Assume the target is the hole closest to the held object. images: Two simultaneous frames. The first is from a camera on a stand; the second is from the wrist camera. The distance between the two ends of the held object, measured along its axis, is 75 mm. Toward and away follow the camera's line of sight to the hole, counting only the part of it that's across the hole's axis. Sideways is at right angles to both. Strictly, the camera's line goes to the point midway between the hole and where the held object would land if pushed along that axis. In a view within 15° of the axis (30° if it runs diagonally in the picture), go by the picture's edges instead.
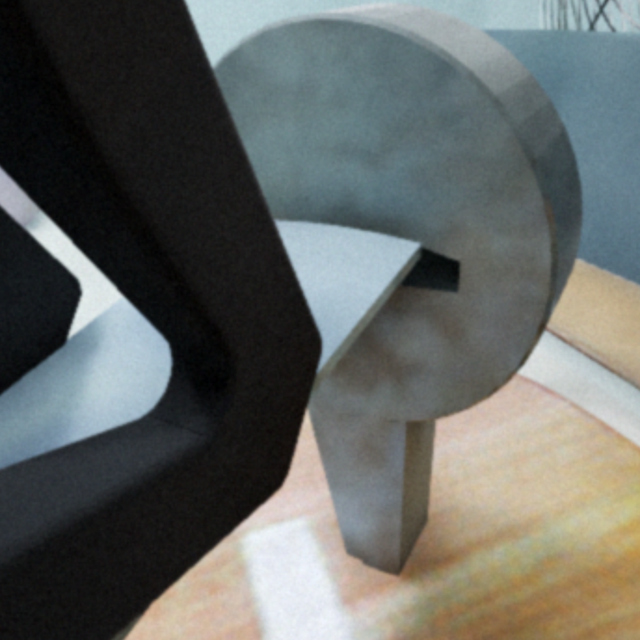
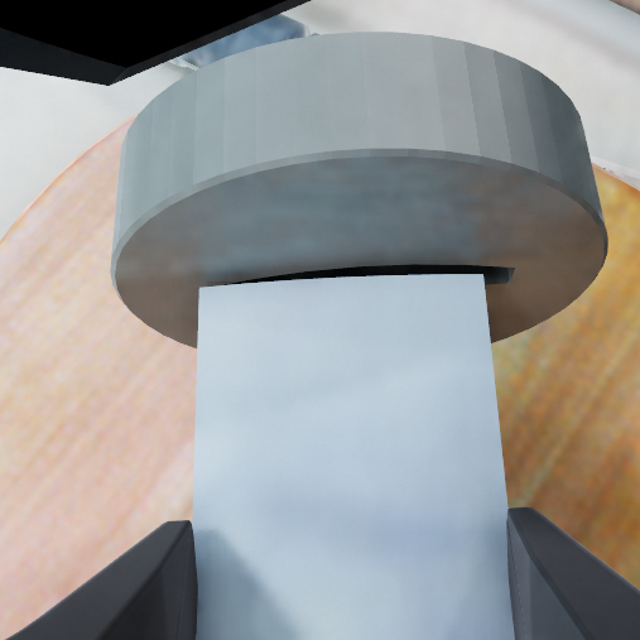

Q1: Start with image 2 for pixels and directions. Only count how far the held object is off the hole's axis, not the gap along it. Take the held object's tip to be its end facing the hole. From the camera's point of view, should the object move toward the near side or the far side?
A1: Toward the far side.
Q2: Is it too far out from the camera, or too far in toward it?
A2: Too far in toward the camera, 3.3 mm.
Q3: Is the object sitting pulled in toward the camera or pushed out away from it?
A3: Pulled in toward the camera, 3.3 mm.
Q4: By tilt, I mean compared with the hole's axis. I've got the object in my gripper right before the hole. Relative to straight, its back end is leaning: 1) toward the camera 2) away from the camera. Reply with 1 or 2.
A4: 2
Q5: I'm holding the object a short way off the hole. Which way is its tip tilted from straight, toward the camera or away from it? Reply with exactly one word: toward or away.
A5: toward
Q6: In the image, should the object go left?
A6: No
